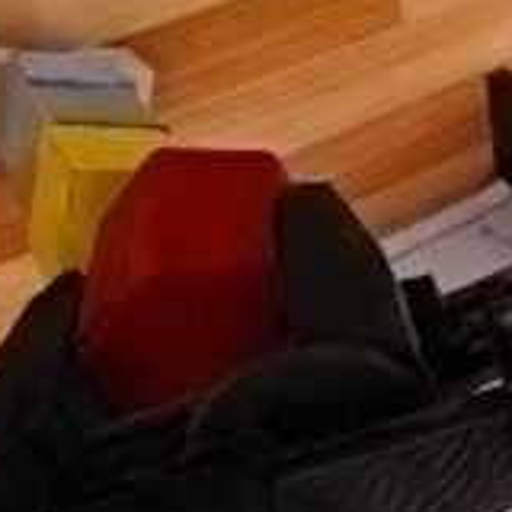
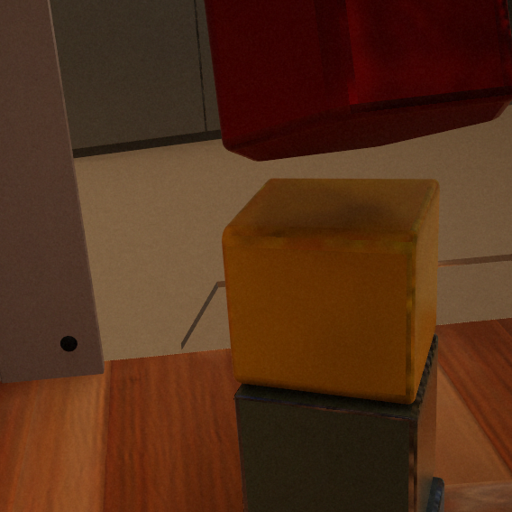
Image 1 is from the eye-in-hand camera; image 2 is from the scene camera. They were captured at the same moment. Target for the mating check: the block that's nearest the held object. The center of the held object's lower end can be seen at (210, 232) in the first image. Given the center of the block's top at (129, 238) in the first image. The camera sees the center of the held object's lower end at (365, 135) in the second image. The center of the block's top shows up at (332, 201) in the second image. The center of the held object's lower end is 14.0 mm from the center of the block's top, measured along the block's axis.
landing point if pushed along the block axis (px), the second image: (366, 226)
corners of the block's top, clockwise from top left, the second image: (268, 175), (440, 175), (415, 235), (218, 229)
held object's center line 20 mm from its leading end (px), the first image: (208, 291)
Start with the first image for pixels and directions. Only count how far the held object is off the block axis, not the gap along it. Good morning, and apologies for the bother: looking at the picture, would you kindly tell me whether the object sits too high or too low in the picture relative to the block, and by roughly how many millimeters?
Too high, by 5.6 mm
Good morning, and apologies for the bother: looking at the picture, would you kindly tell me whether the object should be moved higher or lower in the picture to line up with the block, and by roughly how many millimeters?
Lower, by 5.6 mm
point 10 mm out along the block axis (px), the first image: (144, 258)
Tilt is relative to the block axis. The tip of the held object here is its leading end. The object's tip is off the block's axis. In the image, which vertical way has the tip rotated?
Up
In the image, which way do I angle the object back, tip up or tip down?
Tip down
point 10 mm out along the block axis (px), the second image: (330, 142)
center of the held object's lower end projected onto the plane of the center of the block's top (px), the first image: (185, 205)
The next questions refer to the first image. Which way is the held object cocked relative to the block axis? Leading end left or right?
right
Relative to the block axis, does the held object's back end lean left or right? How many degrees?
21.1° left
